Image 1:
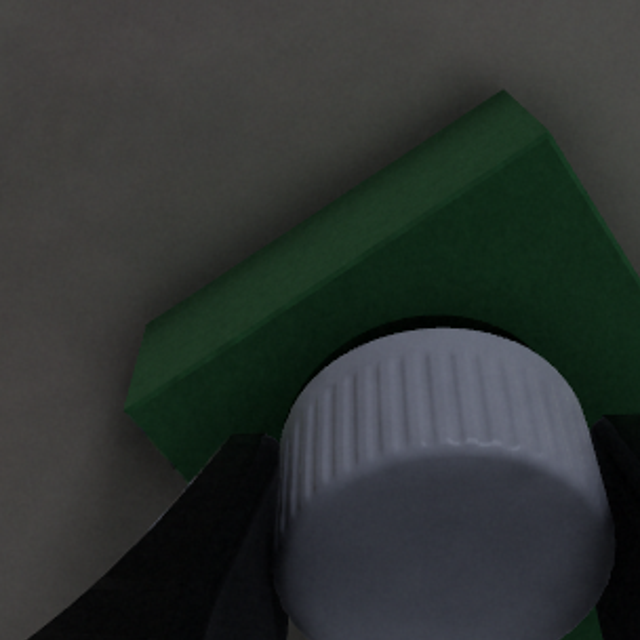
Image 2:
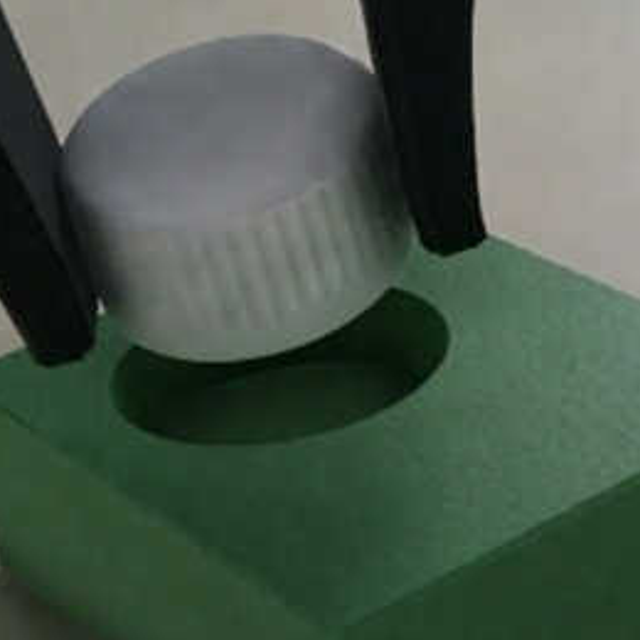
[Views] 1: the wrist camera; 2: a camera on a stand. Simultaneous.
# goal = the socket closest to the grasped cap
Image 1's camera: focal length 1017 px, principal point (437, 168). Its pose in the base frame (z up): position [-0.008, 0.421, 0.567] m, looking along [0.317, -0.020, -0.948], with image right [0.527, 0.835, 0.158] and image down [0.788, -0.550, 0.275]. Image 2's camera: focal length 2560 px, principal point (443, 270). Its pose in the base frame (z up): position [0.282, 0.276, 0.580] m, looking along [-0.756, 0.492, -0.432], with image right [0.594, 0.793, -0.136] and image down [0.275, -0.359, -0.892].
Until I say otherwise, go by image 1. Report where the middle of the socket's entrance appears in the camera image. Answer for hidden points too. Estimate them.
(427, 450)

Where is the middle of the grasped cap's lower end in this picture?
(433, 447)

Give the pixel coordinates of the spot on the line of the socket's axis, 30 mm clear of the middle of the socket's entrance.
(472, 610)

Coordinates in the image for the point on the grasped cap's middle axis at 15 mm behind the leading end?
(444, 550)

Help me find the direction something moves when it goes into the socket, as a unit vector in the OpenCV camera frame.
[-0.16, -0.28, 0.95]

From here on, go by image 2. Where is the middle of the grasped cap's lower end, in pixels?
(257, 254)

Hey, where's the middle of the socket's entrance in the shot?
(279, 358)

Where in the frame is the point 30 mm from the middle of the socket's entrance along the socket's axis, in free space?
(232, 107)

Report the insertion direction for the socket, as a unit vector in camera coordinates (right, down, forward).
[0.14, 0.89, 0.43]

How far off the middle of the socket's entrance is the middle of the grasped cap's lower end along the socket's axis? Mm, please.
9.8 mm

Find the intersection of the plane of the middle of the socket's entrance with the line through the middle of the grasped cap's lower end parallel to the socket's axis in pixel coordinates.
(272, 333)

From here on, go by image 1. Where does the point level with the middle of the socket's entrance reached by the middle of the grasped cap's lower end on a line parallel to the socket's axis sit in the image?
(421, 405)

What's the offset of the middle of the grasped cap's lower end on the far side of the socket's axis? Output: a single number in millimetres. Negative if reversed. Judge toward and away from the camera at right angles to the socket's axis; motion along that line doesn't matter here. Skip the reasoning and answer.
-6.4

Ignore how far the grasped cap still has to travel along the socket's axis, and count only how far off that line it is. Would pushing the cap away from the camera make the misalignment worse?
No

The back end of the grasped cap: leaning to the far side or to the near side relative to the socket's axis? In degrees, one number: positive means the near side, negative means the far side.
-11

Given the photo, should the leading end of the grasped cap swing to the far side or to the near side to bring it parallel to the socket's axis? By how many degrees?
far side, 11°

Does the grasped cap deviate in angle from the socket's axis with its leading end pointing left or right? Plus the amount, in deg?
right, 7°

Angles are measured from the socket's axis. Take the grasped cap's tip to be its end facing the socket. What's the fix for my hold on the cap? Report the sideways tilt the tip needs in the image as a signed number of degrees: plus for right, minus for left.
-7°

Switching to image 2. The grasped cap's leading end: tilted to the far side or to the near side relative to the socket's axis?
far side

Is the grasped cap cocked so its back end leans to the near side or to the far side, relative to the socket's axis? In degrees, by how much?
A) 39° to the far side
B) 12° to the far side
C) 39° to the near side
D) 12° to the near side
D
